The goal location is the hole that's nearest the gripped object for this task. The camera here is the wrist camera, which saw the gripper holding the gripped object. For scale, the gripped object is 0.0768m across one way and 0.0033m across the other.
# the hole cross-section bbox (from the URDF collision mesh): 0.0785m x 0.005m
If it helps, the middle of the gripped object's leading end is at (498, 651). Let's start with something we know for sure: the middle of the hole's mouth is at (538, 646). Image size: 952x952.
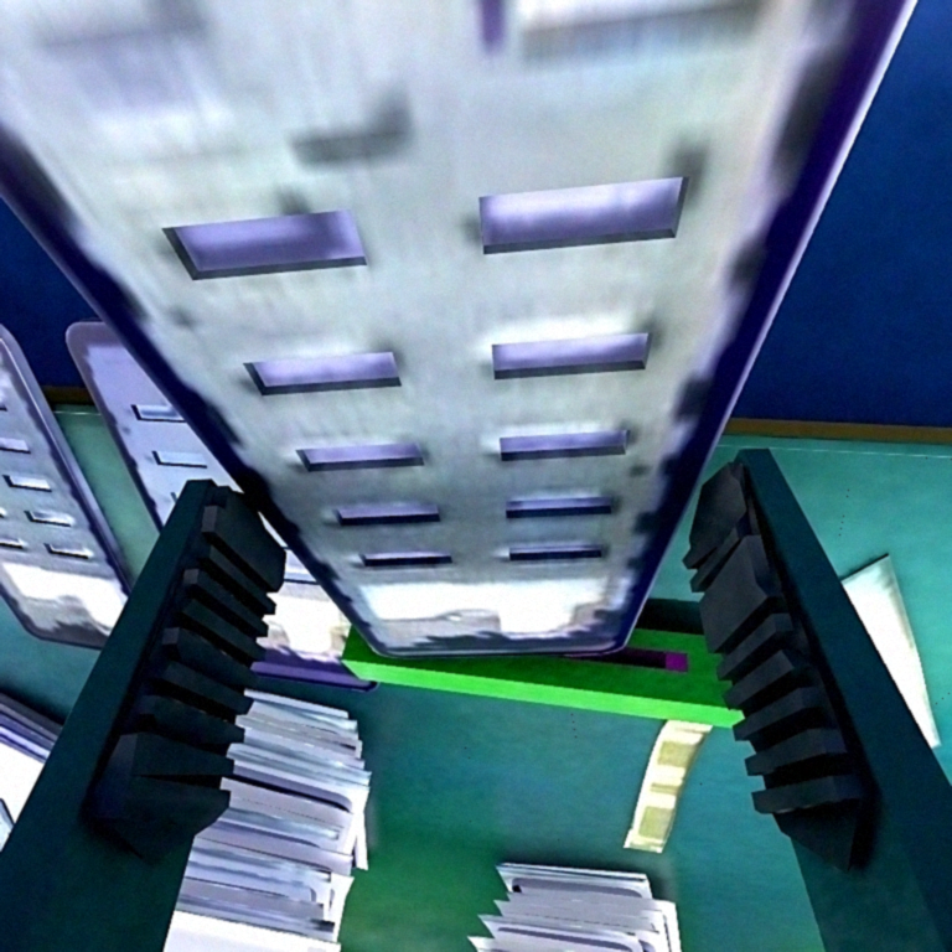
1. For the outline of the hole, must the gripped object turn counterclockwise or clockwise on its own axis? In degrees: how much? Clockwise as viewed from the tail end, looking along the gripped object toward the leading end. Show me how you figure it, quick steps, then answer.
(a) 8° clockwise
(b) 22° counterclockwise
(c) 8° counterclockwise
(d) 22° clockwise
Across its leading end, its midline runs from (395, 654) to (605, 649)
Matched to the hole, that would run from (398, 640) to (606, 664)
So it's rolled about 8° counterclockwise
Answer: a

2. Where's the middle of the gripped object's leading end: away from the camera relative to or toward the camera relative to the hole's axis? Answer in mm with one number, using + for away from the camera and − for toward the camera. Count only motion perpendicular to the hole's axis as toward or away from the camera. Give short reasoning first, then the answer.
Leading end at (498, 651), hole at (538, 646)
Gap along the axis ≈ 1.8 mm
Pushed straight in, it lands at (499, 653)
Its miss has a component of 5.2 px toward the camera
Scale that way ≈ 3.16 px/mm
Offset = 5.2 / 3.16 = 1.6 mm
Answer: -1.6

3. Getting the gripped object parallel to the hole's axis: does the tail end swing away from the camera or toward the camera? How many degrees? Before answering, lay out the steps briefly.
Leading end at (498, 651)
50 mm back along its center line: (486, 585)
If it were straight, that would be at (486, 586)
The difference has a component of 1.0 px away from the camera
At about 3.94 px/mm, that's 1.0 / 3.94 = 0.3 mm
Its tail end leans asin(0.3 / 50) = 0° that way
Answer: 0°

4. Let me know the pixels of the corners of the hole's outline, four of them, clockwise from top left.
(422, 625), (664, 652), (666, 668), (419, 640)

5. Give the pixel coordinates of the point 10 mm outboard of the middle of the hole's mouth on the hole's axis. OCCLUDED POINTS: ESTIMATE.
(538, 635)

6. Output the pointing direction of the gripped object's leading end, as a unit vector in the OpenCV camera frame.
[0.09, 0.60, 0.79]

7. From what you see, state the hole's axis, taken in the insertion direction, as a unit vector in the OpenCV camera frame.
[0.09, 0.60, 0.80]

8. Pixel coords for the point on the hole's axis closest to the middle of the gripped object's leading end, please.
(538, 644)
